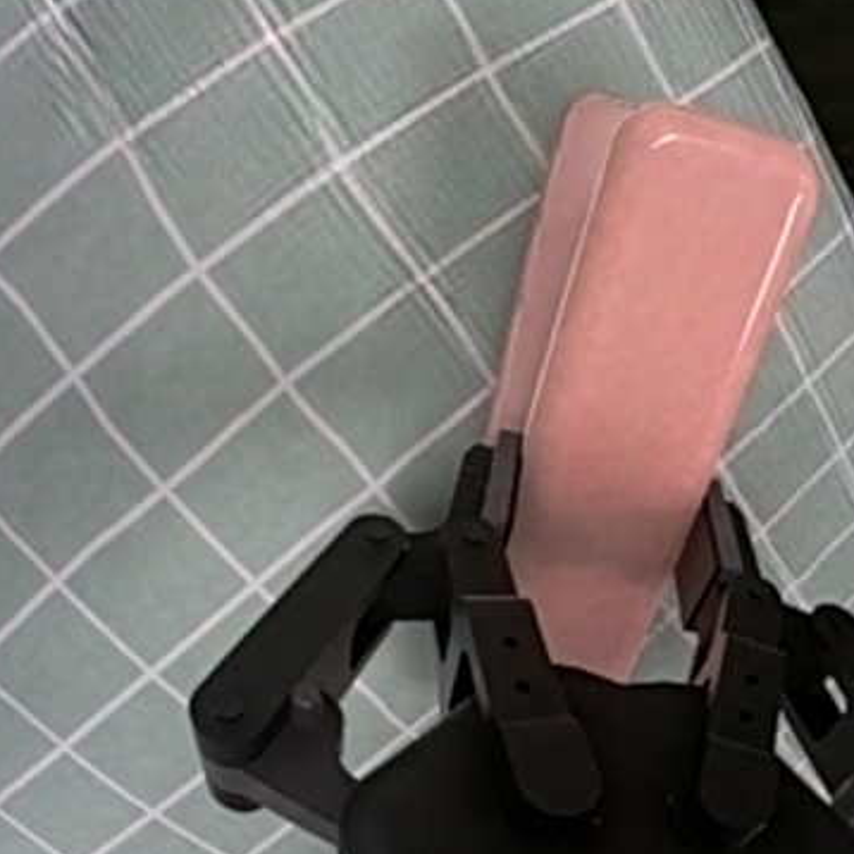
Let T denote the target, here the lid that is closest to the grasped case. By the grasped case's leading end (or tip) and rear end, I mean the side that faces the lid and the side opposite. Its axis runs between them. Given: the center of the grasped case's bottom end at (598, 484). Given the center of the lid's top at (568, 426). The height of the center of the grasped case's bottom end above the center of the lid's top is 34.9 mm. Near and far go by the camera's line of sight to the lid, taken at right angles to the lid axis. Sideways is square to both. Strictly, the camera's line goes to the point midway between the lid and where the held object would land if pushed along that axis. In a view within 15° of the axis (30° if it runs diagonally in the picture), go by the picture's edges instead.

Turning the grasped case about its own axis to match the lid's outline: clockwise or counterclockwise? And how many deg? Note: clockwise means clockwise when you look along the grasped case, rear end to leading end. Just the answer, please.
1° clockwise
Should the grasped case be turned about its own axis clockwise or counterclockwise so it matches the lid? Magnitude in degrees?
1° clockwise
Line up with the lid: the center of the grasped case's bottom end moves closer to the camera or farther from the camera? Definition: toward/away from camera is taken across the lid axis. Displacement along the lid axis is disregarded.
Farther
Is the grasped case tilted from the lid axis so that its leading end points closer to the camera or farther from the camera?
Farther
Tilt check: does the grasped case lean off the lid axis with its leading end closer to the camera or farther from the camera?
Farther
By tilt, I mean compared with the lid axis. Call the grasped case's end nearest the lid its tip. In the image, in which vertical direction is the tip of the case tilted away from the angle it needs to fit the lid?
Up
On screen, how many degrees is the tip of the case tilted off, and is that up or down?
23°, up
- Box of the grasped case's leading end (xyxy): [464, 106, 790, 722]
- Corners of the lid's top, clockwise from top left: (575, 82), (708, 134), (573, 691), (442, 699)
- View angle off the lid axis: 31°
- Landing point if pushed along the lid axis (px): (545, 443)
